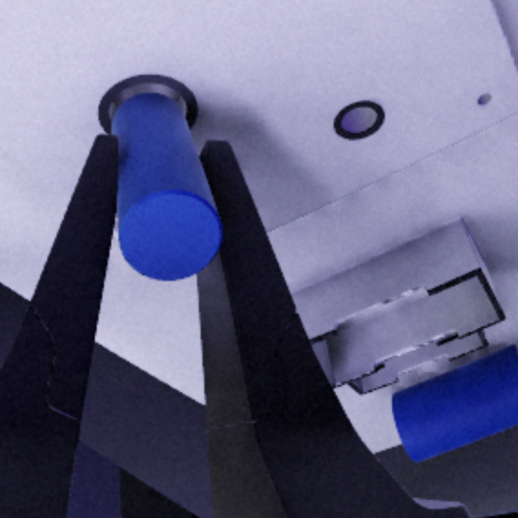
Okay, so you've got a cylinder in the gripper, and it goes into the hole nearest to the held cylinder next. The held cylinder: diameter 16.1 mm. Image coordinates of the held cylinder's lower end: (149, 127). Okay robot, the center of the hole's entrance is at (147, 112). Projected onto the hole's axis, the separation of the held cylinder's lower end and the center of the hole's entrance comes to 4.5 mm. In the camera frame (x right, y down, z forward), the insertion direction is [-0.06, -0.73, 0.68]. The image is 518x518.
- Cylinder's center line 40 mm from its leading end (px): (165, 211)
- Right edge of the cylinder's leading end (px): (186, 124)
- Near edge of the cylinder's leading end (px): (145, 91)
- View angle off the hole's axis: 43 degrees
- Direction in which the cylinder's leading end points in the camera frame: [-0.09, -0.40, 0.91]
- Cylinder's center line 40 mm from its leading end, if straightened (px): (160, 282)
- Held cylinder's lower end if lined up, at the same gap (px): (149, 126)
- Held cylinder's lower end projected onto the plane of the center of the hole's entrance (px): (148, 113)
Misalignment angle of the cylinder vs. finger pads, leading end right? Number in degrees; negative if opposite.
0
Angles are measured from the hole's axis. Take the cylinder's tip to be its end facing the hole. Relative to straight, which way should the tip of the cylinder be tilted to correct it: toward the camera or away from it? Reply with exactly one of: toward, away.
toward
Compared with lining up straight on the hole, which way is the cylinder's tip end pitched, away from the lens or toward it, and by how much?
Away from the lens, 23°
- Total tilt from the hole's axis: 23 degrees
